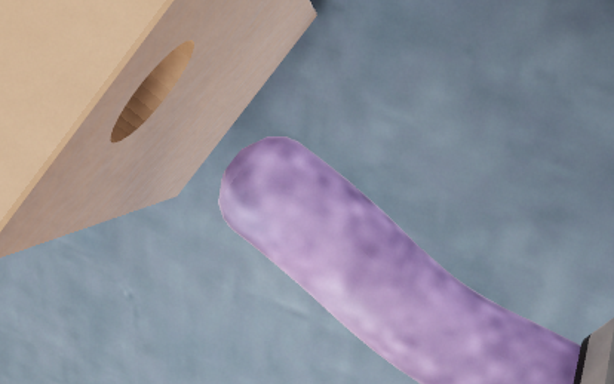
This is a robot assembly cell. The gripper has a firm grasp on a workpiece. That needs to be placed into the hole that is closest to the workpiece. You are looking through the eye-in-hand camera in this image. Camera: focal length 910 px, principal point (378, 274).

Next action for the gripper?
Swing the workpiece's rear end 4.3 deg towards the camera, pivoting on its leading end. Move the workpiece 2.9 mm away from the camera. Then guide it straight in.
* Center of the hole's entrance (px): (153, 92)
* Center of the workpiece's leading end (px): (234, 158)
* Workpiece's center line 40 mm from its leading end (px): (457, 342)
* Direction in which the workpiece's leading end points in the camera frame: [-0.76, -0.63, -0.18]
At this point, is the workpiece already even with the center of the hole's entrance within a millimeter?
No
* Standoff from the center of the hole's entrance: 14.1 mm
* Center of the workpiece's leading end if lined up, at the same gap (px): (236, 158)
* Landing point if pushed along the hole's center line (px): (149, 90)
